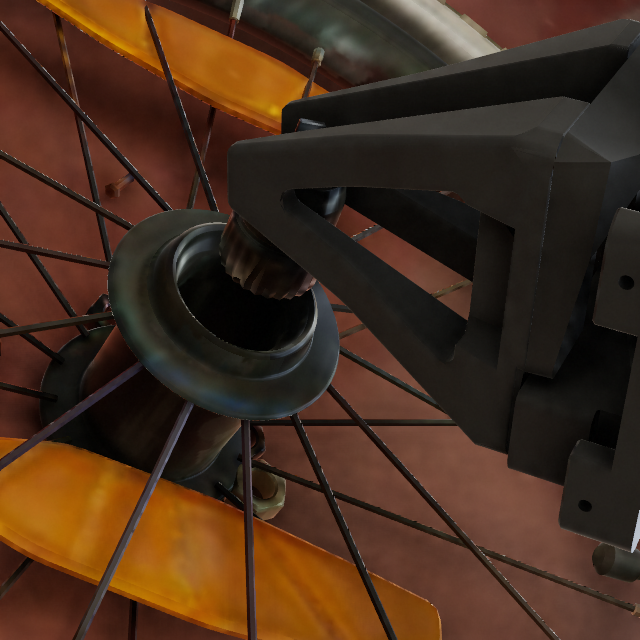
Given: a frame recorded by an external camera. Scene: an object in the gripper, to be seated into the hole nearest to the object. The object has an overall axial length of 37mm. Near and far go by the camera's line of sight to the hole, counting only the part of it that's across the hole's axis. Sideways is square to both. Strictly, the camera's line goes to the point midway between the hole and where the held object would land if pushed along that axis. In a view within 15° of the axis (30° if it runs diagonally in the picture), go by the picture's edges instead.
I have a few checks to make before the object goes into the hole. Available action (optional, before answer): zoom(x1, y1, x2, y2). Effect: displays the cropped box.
zoom(60, 140, 340, 420)
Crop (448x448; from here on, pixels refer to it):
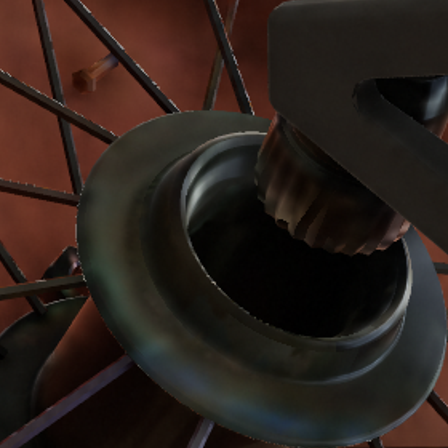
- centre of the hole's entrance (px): [295, 235]
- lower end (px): [329, 203]
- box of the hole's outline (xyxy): [185, 140, 401, 335]
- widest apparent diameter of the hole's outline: 239 px
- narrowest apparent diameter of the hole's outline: 168 px
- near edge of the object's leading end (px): [296, 245]
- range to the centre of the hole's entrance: 30.2 cm
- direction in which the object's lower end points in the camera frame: [-0.32, 0.69, 0.65]
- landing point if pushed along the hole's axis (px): [310, 228]
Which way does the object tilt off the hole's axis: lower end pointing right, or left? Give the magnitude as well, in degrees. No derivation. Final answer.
right, 11.1 degrees
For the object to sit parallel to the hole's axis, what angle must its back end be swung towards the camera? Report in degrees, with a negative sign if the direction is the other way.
3.6
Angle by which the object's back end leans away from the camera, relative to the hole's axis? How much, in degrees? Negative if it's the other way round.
3.6
